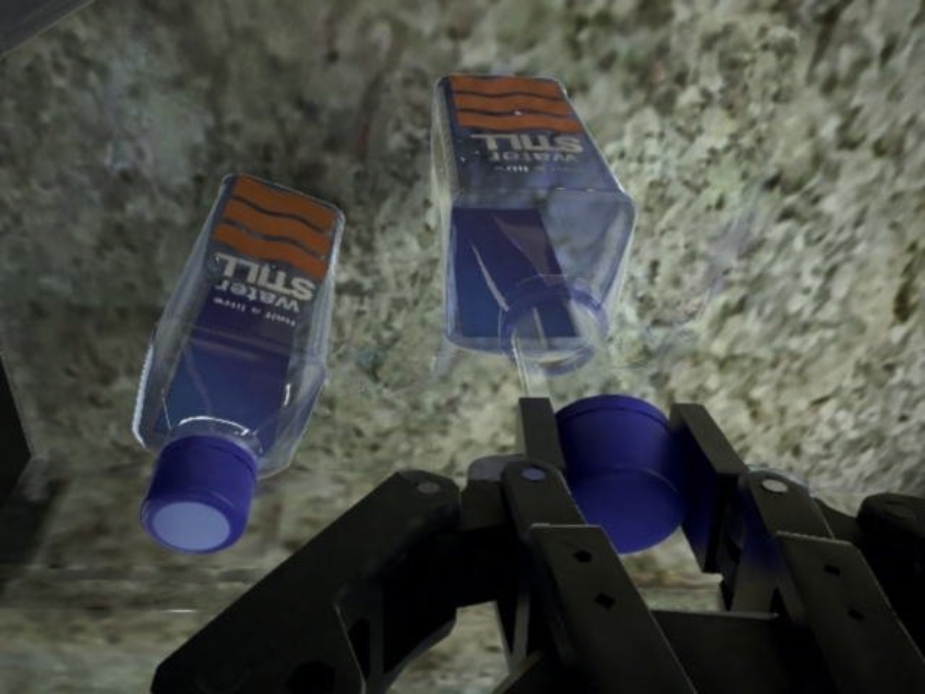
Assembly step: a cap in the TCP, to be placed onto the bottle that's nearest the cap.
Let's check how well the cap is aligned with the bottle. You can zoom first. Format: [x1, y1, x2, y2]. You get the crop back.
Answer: [500, 280, 770, 550]
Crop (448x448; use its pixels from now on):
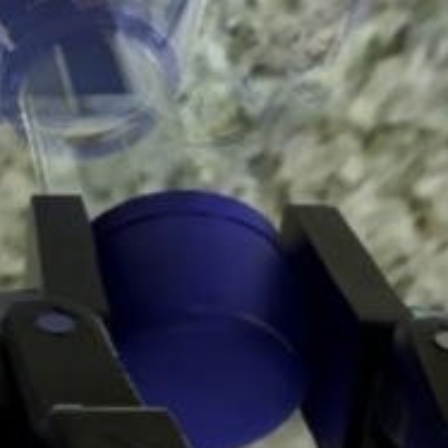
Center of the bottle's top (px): (112, 164)
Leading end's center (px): (174, 269)
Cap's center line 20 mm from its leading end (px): (191, 382)
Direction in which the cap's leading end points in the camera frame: [0.05, -0.63, 0.77]
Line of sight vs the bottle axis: 42 deg
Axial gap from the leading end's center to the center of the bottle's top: 25.1 mm
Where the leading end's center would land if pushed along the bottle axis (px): (137, 159)
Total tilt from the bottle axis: 7 deg
